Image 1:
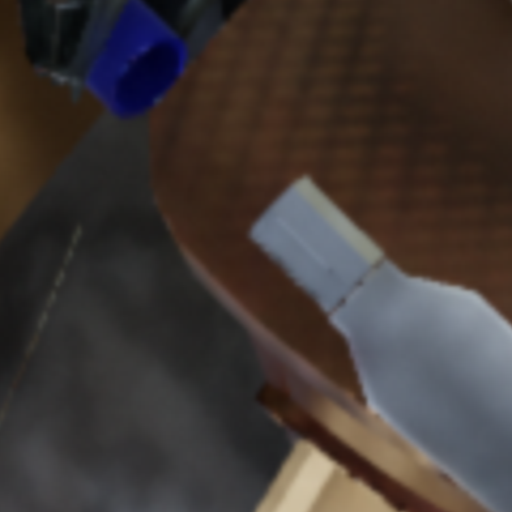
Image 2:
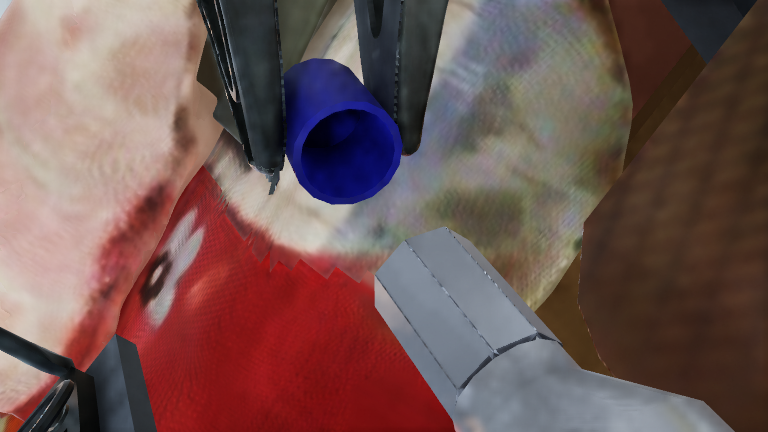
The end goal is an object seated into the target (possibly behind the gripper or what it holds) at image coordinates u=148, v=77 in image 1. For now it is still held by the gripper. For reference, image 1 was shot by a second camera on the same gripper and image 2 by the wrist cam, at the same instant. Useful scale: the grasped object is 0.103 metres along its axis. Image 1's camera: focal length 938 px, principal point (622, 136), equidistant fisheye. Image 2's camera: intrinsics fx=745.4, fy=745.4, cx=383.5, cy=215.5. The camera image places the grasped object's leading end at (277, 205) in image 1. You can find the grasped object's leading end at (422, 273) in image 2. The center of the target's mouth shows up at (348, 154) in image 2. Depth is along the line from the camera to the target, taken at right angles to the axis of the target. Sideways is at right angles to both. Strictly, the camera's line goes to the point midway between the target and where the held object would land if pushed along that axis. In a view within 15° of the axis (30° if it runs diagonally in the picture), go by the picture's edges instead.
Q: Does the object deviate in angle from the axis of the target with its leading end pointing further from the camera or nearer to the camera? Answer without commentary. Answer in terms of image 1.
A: Nearer
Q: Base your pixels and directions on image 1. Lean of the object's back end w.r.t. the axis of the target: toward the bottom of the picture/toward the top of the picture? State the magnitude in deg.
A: 2° down
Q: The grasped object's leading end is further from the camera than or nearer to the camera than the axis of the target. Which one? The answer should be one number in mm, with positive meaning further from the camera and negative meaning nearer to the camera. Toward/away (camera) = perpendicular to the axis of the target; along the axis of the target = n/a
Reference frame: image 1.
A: 0
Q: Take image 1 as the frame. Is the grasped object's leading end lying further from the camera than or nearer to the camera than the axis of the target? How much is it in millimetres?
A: 0 mm
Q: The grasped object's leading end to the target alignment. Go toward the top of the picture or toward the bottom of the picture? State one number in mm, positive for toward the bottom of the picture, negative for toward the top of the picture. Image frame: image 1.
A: 0
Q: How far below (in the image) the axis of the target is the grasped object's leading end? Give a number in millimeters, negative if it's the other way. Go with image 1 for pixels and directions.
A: 0
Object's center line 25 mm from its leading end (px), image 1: (386, 312)
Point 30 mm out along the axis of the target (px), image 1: (260, 188)
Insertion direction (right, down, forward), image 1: [-0.78, -0.62, 0.10]
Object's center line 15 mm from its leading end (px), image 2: (492, 360)
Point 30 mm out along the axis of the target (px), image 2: (410, 253)
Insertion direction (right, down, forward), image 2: [-0.30, -0.48, 0.83]
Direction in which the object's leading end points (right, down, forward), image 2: [-0.45, -0.56, 0.69]
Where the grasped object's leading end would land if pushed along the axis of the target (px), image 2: (348, 156)
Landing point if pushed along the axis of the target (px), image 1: (147, 79)
